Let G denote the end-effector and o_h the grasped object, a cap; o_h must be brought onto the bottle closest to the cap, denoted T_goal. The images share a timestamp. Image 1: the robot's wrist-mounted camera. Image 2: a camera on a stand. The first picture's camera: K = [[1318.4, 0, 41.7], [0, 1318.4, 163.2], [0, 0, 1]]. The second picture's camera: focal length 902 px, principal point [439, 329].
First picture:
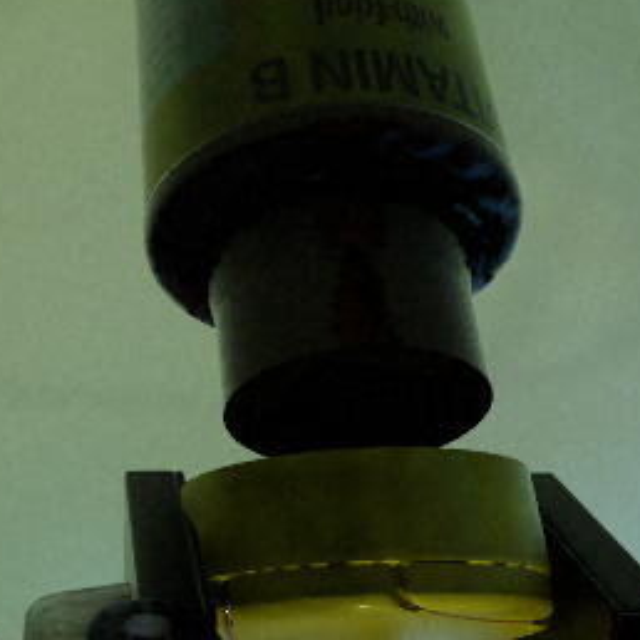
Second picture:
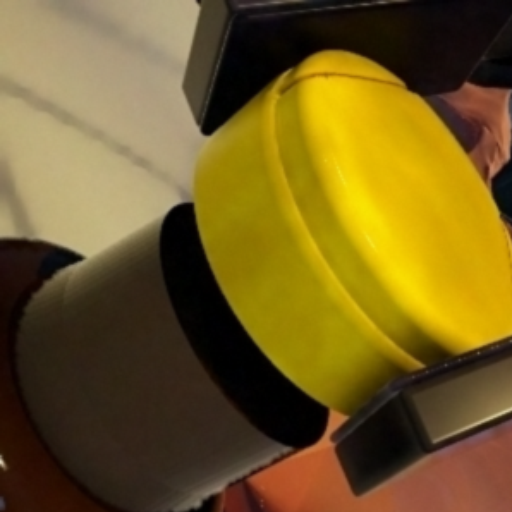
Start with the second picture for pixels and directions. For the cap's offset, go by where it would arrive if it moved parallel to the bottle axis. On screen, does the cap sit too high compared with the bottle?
Yes

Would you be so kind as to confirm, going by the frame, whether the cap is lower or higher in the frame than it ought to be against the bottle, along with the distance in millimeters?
Higher, 2 mm

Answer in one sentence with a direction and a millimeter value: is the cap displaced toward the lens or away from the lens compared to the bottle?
It is displaced 3 mm away from the lens.

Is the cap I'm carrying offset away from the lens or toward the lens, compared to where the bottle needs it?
It's offset away from the lens.

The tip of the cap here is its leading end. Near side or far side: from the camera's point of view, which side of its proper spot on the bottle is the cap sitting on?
Far side

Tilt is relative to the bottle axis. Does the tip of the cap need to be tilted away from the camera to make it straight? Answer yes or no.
no

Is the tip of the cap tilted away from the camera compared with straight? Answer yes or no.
yes

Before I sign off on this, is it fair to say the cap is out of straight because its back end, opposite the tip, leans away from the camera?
No
